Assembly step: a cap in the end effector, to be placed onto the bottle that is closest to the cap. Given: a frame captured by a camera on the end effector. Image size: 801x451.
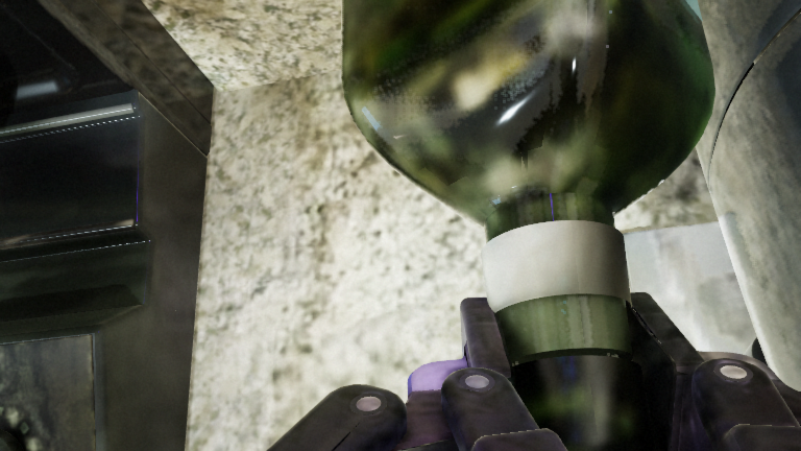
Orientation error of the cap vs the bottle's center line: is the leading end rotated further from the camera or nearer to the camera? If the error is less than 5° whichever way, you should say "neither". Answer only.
neither
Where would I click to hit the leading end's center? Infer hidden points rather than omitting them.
(566, 376)
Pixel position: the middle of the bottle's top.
(566, 363)
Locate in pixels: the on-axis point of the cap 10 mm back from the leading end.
(572, 425)
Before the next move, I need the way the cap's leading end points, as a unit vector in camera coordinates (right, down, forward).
[-0.02, -0.89, 0.45]
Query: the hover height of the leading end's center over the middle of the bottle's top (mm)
2.6 mm
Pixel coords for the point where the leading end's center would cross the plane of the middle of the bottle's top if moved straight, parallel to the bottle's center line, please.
(565, 364)
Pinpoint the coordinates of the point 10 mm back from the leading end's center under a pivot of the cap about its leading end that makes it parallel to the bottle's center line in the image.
(573, 425)
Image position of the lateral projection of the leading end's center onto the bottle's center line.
(567, 376)
